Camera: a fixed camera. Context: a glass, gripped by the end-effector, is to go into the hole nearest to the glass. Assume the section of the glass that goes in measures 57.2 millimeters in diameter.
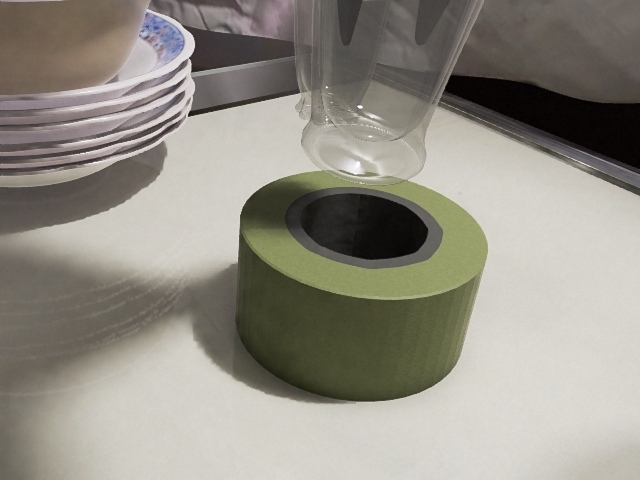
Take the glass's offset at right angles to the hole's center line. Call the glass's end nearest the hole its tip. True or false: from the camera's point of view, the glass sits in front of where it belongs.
False
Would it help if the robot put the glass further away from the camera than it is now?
No
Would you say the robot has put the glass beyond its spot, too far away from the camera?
Yes
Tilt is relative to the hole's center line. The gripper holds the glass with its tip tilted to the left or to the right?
The tip is tilted to the left.
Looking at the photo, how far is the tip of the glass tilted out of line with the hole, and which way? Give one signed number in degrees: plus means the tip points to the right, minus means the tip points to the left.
-3.0°
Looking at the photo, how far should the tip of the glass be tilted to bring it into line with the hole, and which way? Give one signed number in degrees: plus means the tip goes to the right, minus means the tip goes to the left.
3.0°
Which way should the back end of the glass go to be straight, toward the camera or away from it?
Away from the camera, by 5.6°.
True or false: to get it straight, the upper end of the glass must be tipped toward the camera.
False
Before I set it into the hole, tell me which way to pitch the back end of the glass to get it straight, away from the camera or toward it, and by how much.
Away from the camera by 5.6°
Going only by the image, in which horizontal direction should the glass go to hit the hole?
Rightward
